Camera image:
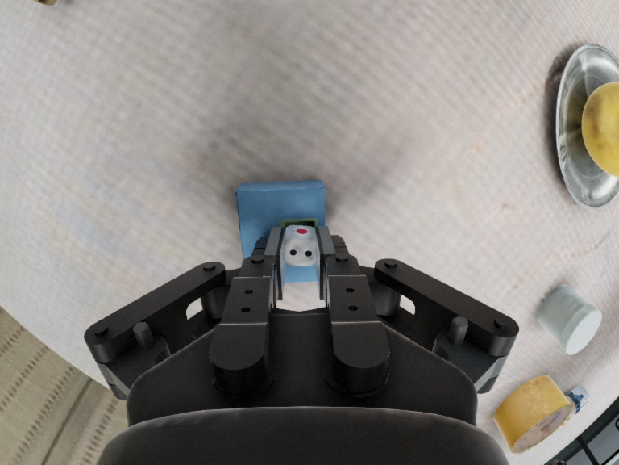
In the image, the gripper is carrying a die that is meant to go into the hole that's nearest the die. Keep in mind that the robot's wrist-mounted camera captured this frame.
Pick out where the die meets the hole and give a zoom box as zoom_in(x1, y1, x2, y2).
zoom_in(250, 170, 350, 270)
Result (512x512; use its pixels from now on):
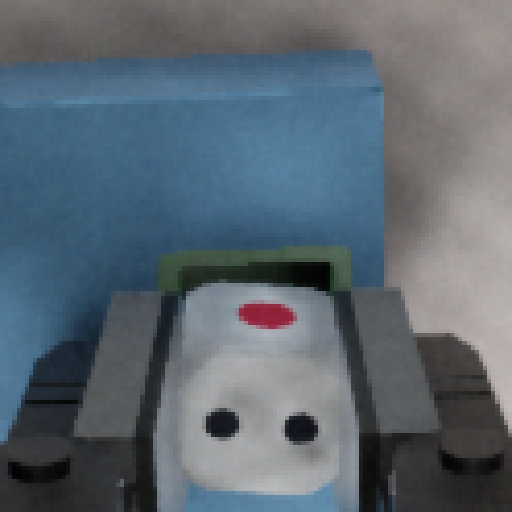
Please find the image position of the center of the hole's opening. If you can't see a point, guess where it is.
(257, 339)
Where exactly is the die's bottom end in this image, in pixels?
(259, 351)
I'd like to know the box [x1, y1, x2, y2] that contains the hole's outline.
[173, 260, 338, 415]
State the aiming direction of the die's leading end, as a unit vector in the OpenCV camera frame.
[-0.04, -0.45, 0.89]
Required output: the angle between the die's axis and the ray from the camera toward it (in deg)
28°
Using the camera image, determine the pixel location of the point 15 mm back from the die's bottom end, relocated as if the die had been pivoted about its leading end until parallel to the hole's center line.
(261, 411)
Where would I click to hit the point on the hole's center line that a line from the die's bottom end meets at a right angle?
(257, 351)
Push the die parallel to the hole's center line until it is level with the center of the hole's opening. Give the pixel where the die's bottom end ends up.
(258, 340)
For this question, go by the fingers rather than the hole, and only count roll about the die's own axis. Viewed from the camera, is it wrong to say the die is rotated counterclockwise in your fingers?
Yes
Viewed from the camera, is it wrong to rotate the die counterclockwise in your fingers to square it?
No
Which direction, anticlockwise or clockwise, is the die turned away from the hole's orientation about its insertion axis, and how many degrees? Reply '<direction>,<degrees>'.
clockwise,6
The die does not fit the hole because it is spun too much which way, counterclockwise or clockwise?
clockwise
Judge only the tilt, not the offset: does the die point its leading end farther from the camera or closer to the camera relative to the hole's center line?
closer
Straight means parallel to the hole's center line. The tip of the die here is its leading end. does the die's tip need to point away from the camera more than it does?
yes
